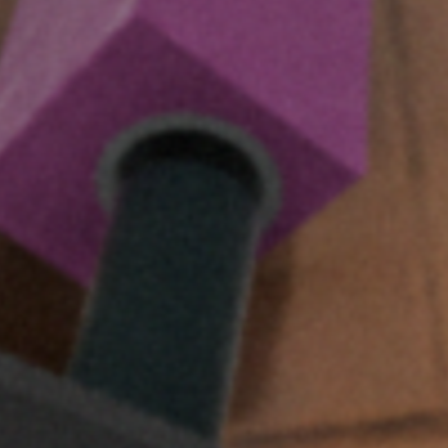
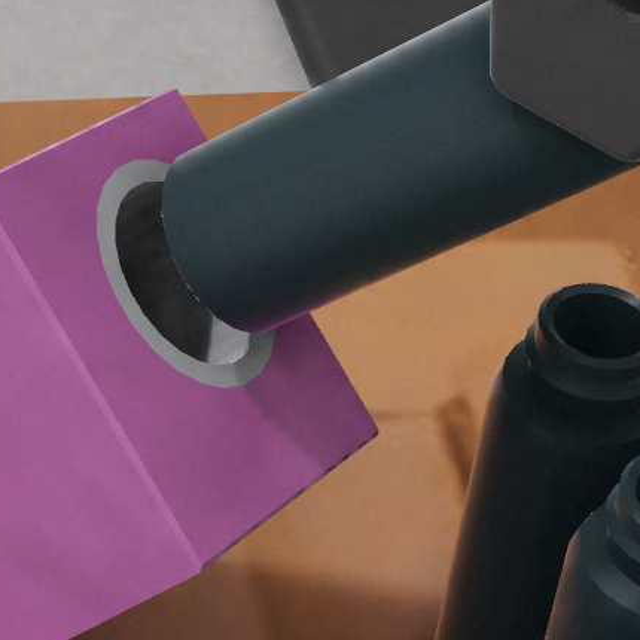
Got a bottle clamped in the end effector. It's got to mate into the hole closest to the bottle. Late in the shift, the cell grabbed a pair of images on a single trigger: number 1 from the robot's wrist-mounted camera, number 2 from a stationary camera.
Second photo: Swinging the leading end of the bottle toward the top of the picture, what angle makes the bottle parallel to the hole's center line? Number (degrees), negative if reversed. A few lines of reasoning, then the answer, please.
Leading end at x=222, y=243
30 mm back along its center line: x=471, y=125
If it were straight, that would be at x=459, y=102
The difference has a component of 26.7 px toward the bottom of the picture
At about 11.15 px/mm, that's 26.7 / 11.15 = 2.4 mm
Its back end leans asin(2.4 / 30) = 5° that way, so its leading end points toward the top of the picture
Answer: -5
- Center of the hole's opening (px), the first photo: x=187, y=188
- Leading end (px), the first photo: x=187, y=211
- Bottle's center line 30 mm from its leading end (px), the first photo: x=146, y=391
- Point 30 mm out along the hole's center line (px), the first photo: x=160, y=353
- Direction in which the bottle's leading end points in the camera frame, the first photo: [0.23, -0.72, 0.66]
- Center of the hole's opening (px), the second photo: x=188, y=272
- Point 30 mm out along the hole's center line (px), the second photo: x=420, y=134
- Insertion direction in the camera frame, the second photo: [-0.72, 0.42, 0.55]
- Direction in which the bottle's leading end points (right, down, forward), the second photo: [-0.76, 0.35, 0.55]
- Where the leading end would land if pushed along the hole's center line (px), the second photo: x=184, y=265
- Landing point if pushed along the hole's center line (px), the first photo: x=191, y=185
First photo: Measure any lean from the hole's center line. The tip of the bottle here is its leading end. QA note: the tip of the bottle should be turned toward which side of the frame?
Left
